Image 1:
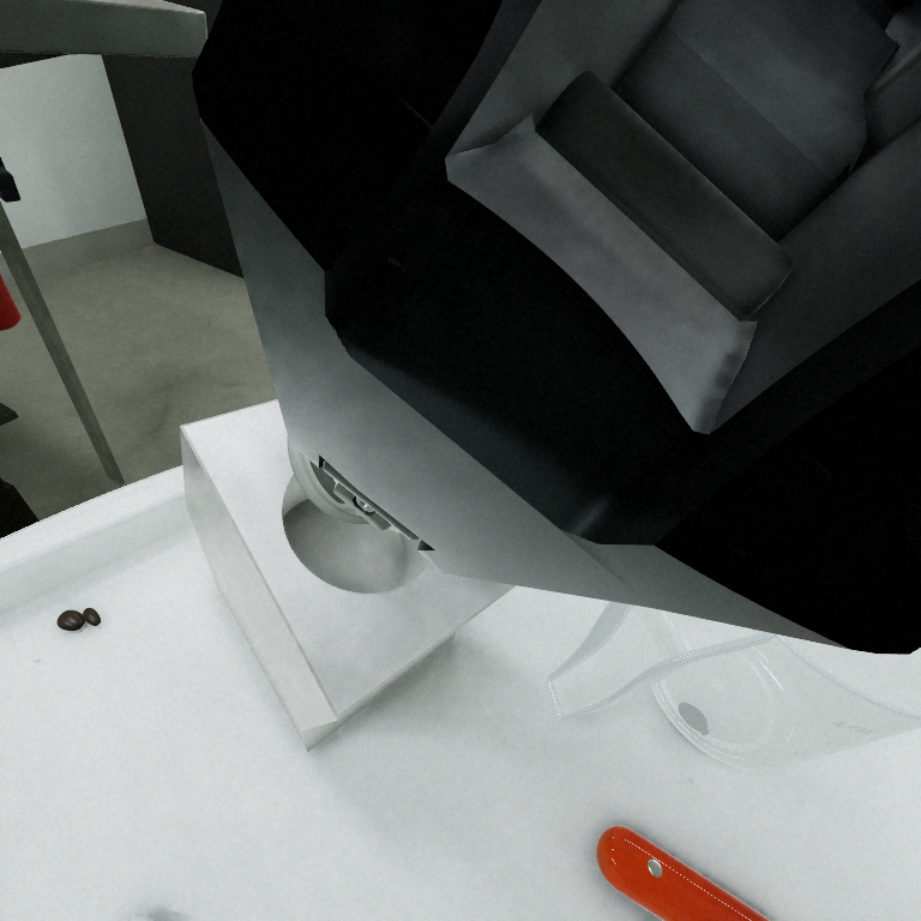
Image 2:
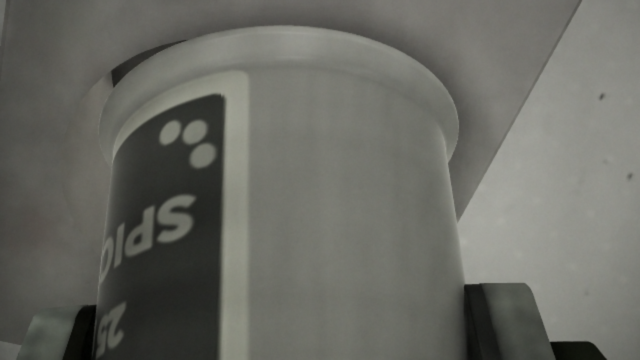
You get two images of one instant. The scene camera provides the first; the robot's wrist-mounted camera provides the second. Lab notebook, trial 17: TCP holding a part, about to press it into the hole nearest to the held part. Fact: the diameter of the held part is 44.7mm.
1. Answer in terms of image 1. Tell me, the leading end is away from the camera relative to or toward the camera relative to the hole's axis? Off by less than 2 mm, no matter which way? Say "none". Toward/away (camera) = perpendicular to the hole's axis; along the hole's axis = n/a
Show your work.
Image 1: leading end at [356, 448], hole at [367, 512]
Image 2: leading end at [280, 134], hole at [226, 189]
Let g be the gap along the axis, d the offset away from image 1's camera, and s the offset to the right in image 1
s ≈ -11.9 mm
In image 1 it looks 14.1 mm out along the axis: 0.47 g + 0.88 d + 0.08 s = 14.1
In image 2 it looks -7.7 mm out along the axis: 0.57 g - 0.34 d + 0.75 s = -7.7
Solving: g = 9.4 mm, d = 12.1 mm
So: away
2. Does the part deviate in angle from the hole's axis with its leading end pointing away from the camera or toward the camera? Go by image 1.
away
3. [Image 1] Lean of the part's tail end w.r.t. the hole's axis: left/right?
right
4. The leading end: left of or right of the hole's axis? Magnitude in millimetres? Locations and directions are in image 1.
11.9 mm left
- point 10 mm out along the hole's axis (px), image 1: [376, 498]
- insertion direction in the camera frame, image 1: [-0.41, 0.48, 0.77]
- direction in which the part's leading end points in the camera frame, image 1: [-0.71, 0.16, 0.69]
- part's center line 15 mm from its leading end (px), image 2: [283, 240]
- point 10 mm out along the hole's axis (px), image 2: [221, 229]
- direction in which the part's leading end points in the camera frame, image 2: [-0.04, -0.86, 0.51]
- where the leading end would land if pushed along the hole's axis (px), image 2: [281, 101]
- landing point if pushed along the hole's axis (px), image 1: [349, 463]
